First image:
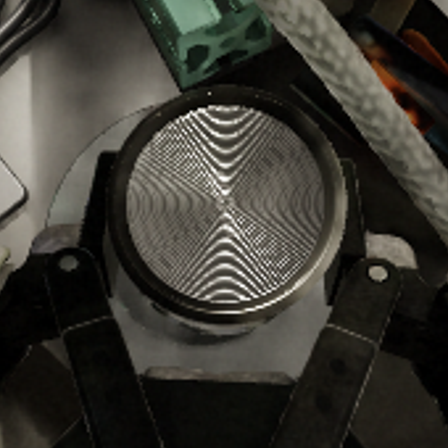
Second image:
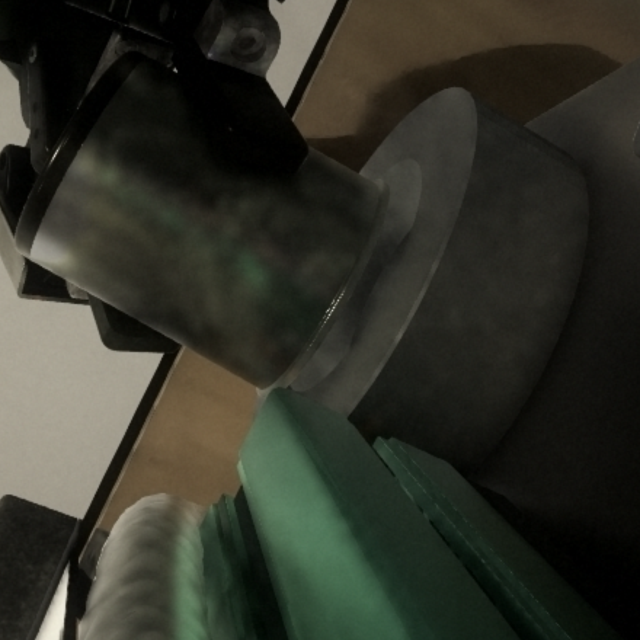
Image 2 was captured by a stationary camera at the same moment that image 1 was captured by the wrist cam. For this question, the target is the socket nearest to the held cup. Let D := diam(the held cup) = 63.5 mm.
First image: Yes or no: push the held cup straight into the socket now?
No. Tilt the held cup's rear end 4° toward the top of the picture, pivoting on its leading end. Move the held cup 6.6 mm to the left and 2.0 mm toward the bottom of the picture. Then slide it straight in.
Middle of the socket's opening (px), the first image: (200, 247)
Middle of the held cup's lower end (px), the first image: (219, 239)
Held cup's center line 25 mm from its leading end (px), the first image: (221, 229)
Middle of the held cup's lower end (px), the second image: (325, 289)
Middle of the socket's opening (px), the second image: (350, 272)
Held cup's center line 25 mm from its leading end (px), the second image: (240, 241)
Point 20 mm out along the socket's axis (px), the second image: (282, 237)
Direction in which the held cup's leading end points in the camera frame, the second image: [0.85, 0.49, 0.21]
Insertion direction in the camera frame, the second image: [0.85, 0.44, 0.27]
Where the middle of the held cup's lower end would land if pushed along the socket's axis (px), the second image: (336, 295)
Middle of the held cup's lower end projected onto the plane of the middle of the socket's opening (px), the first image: (219, 241)
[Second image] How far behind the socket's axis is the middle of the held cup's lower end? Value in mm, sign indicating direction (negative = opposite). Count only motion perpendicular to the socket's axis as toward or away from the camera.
1.3
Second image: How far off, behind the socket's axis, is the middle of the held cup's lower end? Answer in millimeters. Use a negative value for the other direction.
1.3
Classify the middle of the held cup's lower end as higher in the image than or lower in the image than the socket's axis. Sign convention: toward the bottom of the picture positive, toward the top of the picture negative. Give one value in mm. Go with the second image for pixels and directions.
6.8
